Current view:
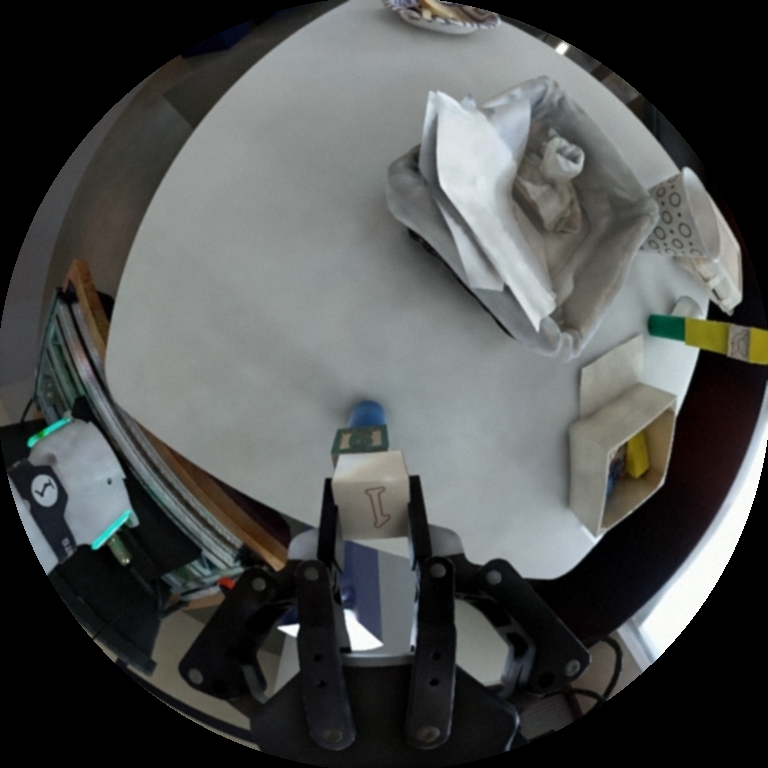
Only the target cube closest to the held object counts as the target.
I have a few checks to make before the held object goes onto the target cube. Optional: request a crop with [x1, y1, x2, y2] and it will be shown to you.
[300, 410, 440, 550]
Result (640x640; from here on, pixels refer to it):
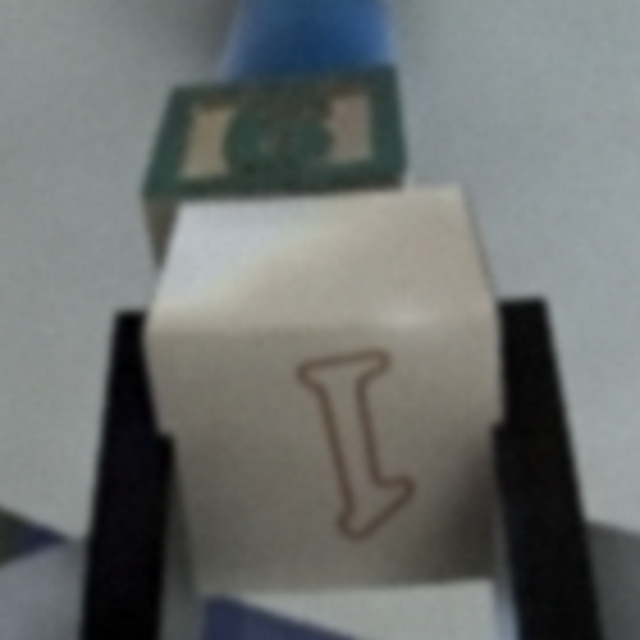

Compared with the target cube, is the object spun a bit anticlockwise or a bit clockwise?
clockwise

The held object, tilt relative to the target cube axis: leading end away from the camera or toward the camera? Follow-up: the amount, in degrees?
Away, 6°

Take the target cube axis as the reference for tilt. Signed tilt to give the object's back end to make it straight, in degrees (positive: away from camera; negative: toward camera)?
+6°

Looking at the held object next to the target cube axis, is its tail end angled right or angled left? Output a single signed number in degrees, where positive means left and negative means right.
1
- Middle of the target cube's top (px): [291, 301]
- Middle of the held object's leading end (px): [333, 316]
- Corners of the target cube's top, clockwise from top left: [137, 196], [408, 171], [434, 392], [186, 413]
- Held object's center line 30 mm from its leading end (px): [328, 471]
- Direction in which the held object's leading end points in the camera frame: [-0.02, -0.13, 0.99]
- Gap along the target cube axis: 3.6 mm
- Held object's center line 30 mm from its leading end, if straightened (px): [332, 498]
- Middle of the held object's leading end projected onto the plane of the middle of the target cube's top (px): [334, 299]
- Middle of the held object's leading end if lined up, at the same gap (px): [289, 319]
